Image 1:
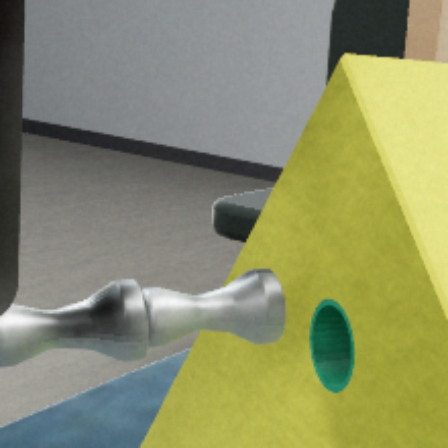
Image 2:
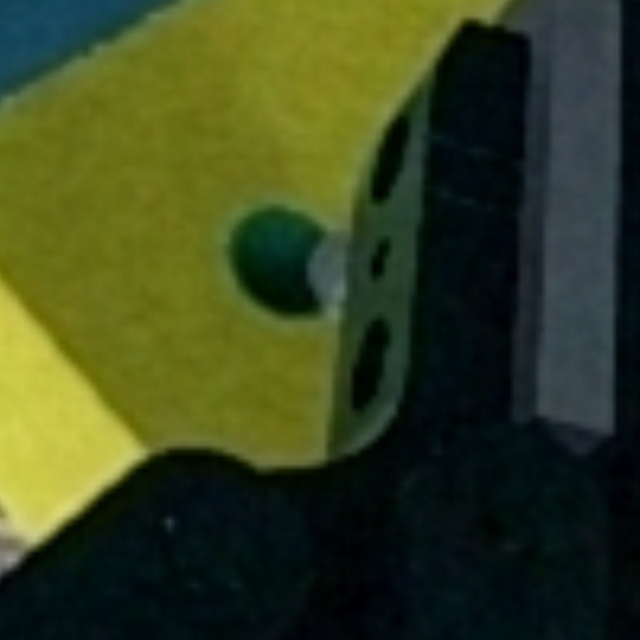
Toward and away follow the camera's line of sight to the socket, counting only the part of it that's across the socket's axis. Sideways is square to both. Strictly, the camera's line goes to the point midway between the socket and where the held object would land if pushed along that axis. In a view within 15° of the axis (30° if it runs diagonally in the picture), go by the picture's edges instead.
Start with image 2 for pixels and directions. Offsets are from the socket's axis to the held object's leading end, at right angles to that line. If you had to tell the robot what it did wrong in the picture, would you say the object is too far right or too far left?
I'd say it's too far right.

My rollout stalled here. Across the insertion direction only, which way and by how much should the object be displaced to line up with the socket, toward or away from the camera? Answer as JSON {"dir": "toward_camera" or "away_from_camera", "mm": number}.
{"dir": "away_from_camera", "mm": 1.9}
